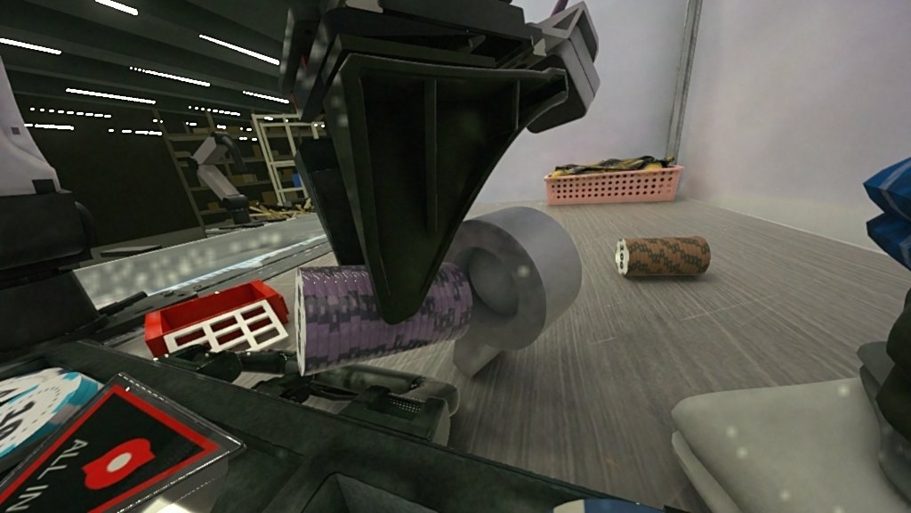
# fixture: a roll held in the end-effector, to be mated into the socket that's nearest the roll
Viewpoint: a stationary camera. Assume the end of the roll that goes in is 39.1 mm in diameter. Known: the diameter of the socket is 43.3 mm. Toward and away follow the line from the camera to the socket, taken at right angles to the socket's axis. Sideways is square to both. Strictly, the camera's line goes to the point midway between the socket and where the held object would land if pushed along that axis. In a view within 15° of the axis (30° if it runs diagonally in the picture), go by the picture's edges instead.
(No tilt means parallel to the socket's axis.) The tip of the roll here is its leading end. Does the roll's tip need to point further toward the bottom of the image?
No
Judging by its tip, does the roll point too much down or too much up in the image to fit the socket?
down
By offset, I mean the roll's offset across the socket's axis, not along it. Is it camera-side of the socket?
No.
